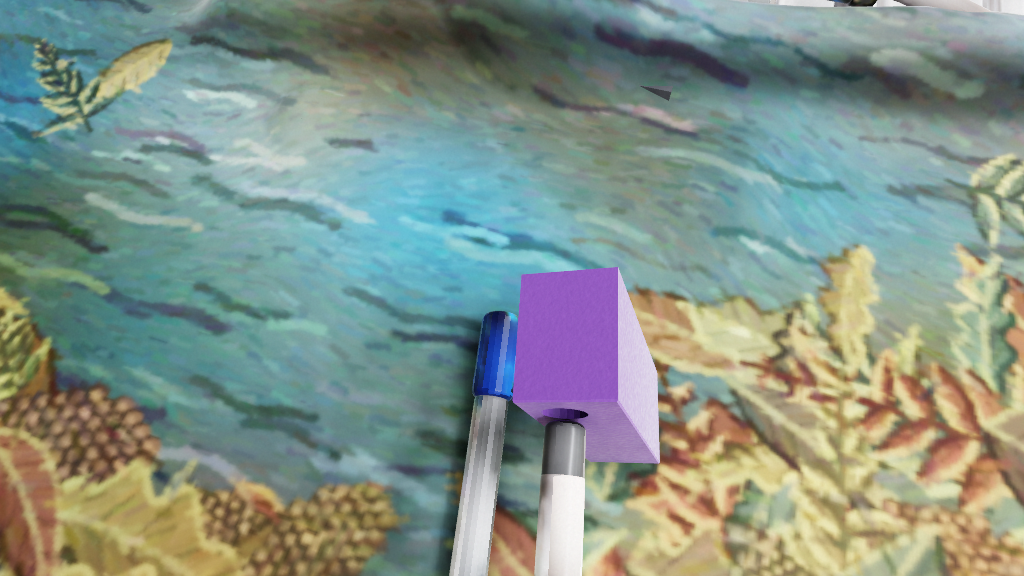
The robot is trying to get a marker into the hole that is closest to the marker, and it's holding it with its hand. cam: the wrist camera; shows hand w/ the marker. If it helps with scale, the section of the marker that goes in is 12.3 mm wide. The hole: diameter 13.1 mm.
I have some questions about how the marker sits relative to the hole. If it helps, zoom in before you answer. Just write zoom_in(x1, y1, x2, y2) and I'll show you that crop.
zoom_in(480, 376, 680, 576)
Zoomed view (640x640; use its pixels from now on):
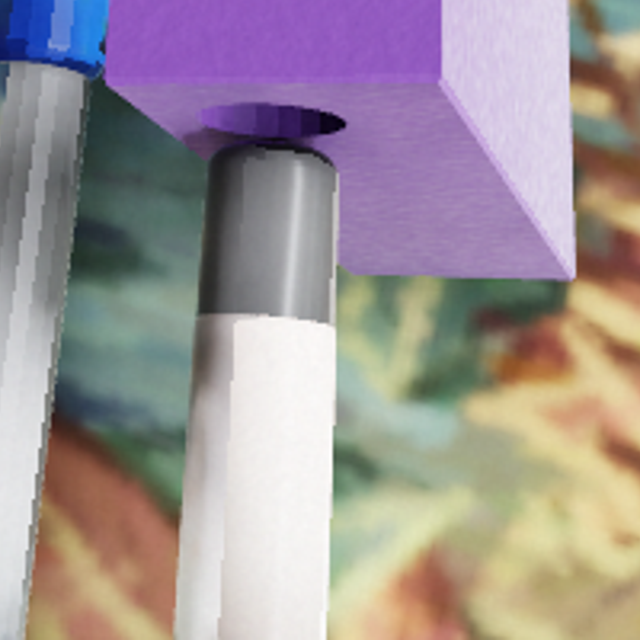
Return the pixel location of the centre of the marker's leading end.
(273, 149)
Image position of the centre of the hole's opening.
(270, 120)
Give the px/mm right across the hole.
11.5
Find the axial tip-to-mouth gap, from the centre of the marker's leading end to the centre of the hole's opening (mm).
1 mm
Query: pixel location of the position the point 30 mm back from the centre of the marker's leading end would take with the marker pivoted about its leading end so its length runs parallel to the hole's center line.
(260, 510)
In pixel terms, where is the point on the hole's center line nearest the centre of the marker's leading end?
(270, 135)
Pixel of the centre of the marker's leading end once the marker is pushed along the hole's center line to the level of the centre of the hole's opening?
(273, 135)
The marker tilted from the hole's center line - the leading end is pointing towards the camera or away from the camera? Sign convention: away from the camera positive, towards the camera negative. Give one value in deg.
-1
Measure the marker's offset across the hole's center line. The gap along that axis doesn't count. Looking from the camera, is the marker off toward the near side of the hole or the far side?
Far side
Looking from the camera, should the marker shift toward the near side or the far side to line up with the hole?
Near side
